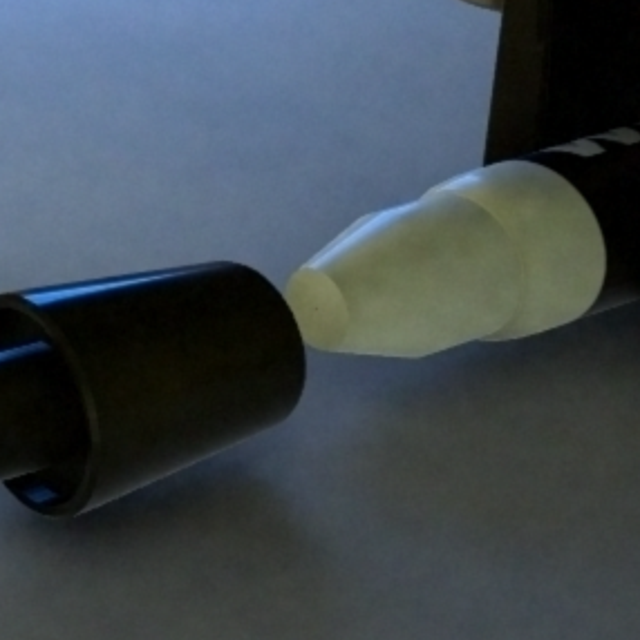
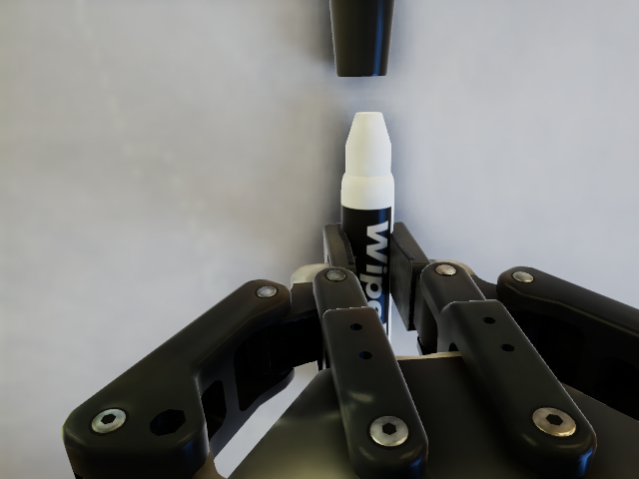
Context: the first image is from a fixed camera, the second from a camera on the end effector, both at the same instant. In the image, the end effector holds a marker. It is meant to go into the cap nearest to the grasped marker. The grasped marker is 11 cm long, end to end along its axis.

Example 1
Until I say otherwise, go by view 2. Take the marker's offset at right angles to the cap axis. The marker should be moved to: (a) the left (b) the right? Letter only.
a

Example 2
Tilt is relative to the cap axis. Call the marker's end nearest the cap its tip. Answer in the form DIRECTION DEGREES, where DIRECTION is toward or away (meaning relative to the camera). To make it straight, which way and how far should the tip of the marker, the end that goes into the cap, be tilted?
toward 2

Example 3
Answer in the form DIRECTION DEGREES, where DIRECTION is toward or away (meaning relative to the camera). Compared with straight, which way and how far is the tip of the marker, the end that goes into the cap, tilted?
away 2

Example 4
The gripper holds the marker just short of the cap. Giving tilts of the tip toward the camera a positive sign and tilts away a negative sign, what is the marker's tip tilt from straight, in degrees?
-2°
